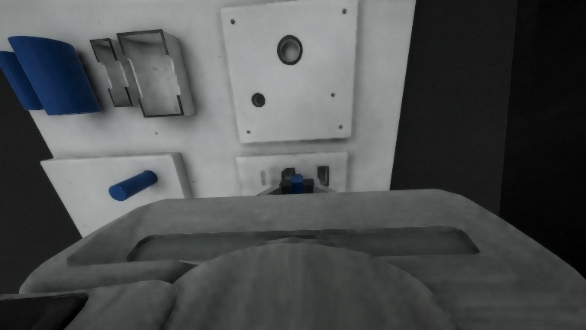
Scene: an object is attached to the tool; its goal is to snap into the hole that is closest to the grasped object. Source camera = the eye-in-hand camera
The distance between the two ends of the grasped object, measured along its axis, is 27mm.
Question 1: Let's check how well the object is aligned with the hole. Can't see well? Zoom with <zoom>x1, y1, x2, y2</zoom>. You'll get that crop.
<zoom>240, 140, 340, 240</zoom>
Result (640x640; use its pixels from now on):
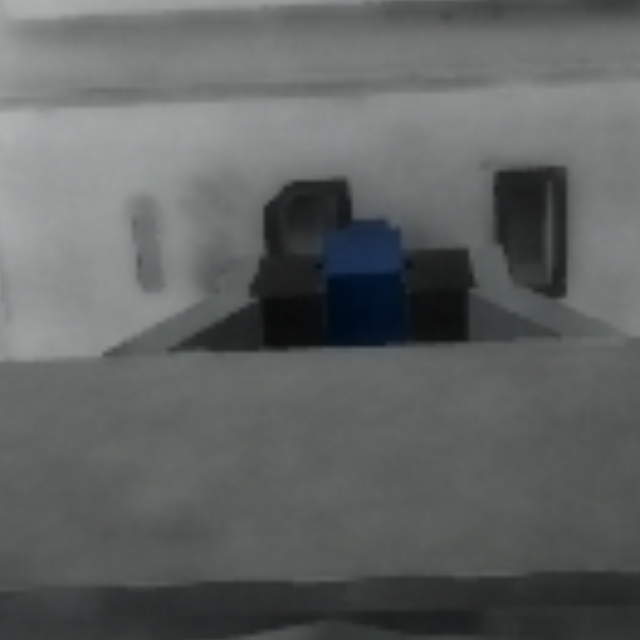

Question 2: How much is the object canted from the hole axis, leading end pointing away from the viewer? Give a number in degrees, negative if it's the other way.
+2

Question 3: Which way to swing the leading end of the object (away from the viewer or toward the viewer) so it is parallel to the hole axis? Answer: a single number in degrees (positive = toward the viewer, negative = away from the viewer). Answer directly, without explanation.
+2

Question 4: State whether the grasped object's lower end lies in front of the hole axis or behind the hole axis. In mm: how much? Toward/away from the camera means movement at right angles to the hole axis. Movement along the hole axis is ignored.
1.3 mm behind
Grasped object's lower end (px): x=367, y=266
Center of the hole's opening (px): x=310, y=244
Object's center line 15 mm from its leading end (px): x=367, y=305
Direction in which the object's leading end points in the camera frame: [0.03, -0.31, 0.95]
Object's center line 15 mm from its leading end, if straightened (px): x=366, y=307
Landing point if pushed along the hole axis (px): x=367, y=257
